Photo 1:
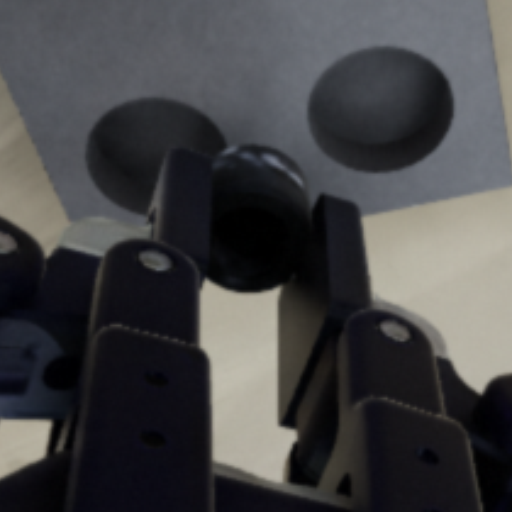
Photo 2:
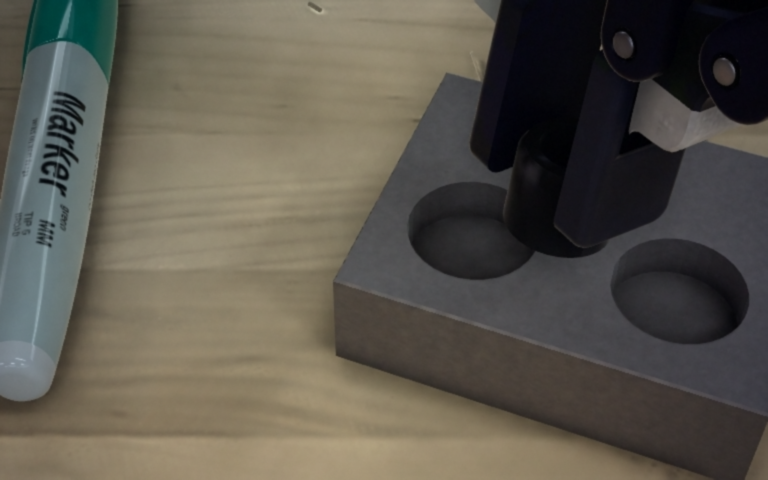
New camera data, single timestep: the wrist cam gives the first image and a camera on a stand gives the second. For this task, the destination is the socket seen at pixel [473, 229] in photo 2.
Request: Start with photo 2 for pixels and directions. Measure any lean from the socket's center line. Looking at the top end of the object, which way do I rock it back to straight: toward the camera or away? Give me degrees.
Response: Toward the camera, 8°
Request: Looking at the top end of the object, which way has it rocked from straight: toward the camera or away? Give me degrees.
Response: Away from the camera, 8°
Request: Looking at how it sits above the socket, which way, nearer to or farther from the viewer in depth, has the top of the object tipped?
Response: Away from the viewer
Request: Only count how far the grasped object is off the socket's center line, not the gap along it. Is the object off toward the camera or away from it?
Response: toward
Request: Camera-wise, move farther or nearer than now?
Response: Farther
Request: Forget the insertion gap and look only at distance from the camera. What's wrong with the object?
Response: Too close to the camera.
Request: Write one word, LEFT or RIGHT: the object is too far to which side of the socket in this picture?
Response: RIGHT
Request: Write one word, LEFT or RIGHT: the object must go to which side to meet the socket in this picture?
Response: LEFT
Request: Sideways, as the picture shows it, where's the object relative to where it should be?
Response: Too far right
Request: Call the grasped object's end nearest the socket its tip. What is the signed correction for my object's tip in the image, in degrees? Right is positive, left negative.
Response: 5°
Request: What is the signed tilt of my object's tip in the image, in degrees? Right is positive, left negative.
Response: -5°
